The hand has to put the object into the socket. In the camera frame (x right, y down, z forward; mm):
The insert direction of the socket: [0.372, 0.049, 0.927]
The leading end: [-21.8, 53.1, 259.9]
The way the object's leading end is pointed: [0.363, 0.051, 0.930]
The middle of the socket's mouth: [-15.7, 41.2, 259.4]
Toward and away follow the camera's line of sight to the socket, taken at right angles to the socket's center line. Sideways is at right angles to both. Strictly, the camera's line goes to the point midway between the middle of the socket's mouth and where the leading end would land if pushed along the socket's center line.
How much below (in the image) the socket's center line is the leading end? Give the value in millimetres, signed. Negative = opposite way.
9.7
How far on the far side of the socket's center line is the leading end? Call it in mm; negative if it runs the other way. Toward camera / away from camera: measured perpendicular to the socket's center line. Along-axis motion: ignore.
9.1
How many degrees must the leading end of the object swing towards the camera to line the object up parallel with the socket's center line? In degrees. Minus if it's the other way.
1
